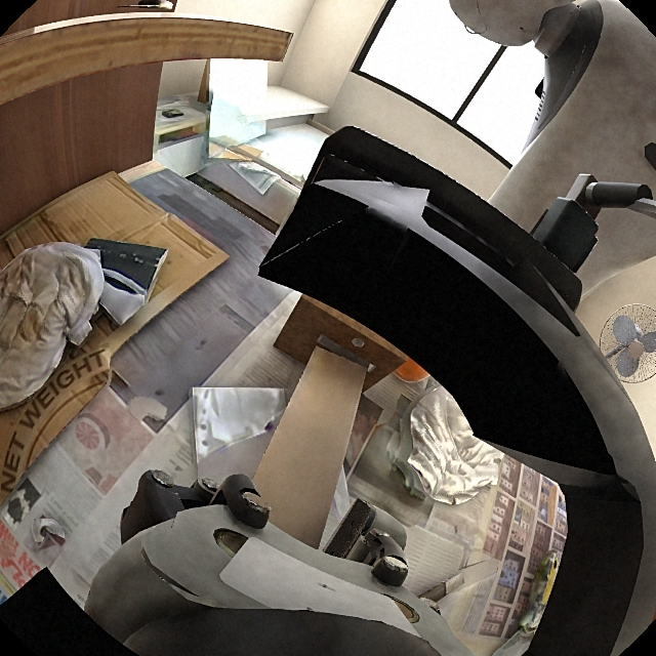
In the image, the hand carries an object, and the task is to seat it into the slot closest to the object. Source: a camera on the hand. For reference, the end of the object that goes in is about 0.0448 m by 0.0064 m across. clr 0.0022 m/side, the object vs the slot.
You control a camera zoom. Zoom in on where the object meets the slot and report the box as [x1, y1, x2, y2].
[170, 290, 440, 560]
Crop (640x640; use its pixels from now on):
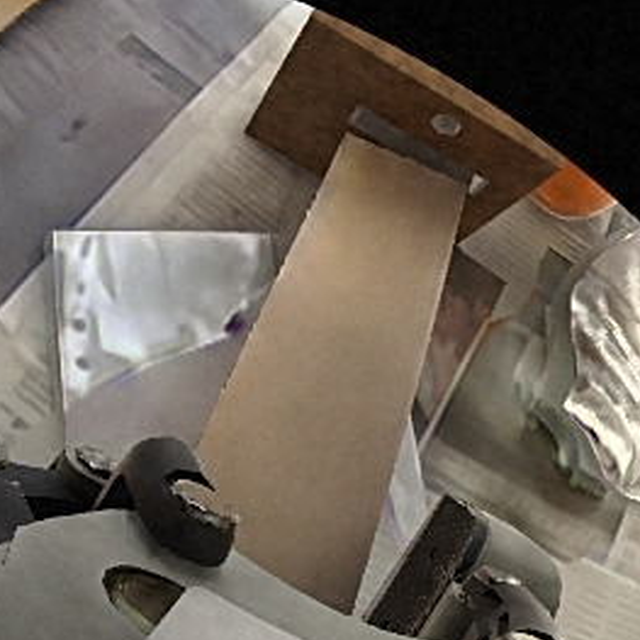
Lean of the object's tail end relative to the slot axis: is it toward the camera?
yes
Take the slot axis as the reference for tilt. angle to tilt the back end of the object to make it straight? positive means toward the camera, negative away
-13°
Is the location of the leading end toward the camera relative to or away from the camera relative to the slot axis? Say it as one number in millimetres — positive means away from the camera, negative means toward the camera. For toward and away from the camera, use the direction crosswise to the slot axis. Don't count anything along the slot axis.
-3
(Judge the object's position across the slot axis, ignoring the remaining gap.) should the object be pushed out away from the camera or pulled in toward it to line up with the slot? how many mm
pushed out away from the camera, 3 mm
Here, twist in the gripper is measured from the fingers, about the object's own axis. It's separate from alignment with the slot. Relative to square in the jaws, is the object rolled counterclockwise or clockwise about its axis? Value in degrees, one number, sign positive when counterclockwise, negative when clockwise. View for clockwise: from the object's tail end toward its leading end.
+2
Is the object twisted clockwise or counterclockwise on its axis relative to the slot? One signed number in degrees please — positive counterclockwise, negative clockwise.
+9
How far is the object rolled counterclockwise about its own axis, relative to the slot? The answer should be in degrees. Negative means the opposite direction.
+9
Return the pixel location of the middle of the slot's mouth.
[418, 152]
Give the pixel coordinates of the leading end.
[405, 164]
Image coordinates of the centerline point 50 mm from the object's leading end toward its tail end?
[367, 271]
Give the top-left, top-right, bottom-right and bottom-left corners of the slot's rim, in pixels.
[364, 108], [484, 180], [468, 192], [351, 123]
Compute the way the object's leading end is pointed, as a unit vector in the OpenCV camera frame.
[0.24, -0.54, 0.81]
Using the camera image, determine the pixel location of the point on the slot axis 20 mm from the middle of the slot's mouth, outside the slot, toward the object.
[400, 197]
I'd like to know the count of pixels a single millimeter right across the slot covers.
2.9
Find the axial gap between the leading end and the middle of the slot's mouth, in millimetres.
9 mm
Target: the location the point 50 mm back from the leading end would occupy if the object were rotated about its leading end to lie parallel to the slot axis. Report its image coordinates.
[354, 289]
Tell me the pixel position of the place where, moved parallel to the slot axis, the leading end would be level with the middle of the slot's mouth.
[412, 144]
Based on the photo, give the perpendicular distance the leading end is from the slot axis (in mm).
4 mm
